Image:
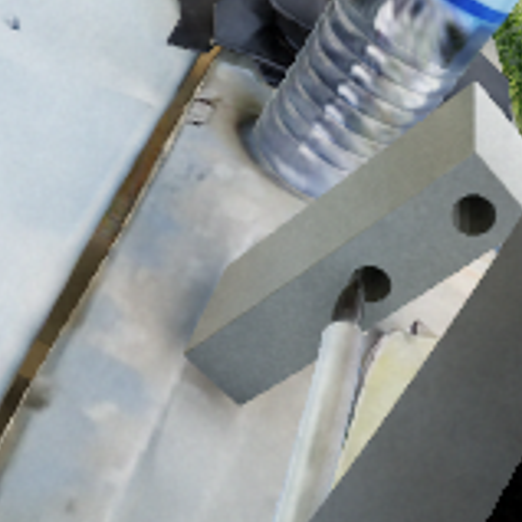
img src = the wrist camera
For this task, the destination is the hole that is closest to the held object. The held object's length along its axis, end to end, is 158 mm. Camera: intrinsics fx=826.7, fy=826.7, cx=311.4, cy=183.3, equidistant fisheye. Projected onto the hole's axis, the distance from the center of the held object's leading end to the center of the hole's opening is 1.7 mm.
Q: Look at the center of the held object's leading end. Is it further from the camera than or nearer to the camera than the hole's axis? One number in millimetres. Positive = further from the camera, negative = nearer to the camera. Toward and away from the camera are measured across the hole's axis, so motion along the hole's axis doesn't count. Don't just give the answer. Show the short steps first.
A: Leading end at x=356, y=285, hole at x=369, y=284
Gap along the axis ≈ 1.7 mm
Pushed straight in, it lands at x=357, y=281
Its miss has a component of 0.4 px nearer to the camera
Scale that way ≈ 3.24 px/mm
Offset = 0.4 / 3.24 = 0.1 mm
=> -0.1
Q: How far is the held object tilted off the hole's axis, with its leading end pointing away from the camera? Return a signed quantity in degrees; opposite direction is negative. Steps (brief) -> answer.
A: Leading end at x=356, y=285
50 mm back along its center line: x=322, y=417
If it were straight, that would be at x=323, y=419
The difference has a component of 1.8 px nearer to the camera
At about 3.48 px/mm, that's 1.8 / 3.48 = 0.5 mm
Its tail end leans asin(0.5 / 50) = 1° that way, so its leading end points further from the camera
=> 1
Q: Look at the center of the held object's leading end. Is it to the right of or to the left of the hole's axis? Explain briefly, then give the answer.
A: Leading end at x=356, y=285, hole at x=369, y=284
Gap along the axis ≈ 1.7 mm
Pushed straight in, it lands at x=357, y=281
Its miss has a component of 12.6 px to the left
Scale that way ≈ 3.93 px/mm
Offset = 12.6 / 3.93 = 3.2 mm
=> left
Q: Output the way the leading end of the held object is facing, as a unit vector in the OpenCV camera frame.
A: [0.18, -0.44, 0.88]
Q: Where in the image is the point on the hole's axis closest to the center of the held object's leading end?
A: x=368, y=288
